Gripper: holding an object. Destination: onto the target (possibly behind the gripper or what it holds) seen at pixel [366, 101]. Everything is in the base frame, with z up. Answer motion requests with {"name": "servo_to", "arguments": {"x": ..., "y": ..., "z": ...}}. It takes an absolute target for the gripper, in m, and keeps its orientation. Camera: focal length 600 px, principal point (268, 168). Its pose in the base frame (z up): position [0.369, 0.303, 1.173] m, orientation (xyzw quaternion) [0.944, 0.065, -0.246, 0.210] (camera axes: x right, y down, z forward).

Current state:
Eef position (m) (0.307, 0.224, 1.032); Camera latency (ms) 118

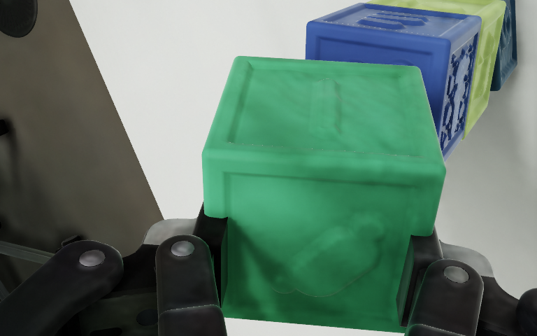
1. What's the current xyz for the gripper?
(0.307, 0.224, 1.032)
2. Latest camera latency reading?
118 ms
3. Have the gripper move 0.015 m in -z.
{"name": "servo_to", "arguments": {"x": 0.307, "y": 0.224, "z": 1.017}}
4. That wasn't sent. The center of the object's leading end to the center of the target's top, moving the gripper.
{"name": "servo_to", "arguments": {"x": 0.307, "y": 0.224, "z": 0.991}}
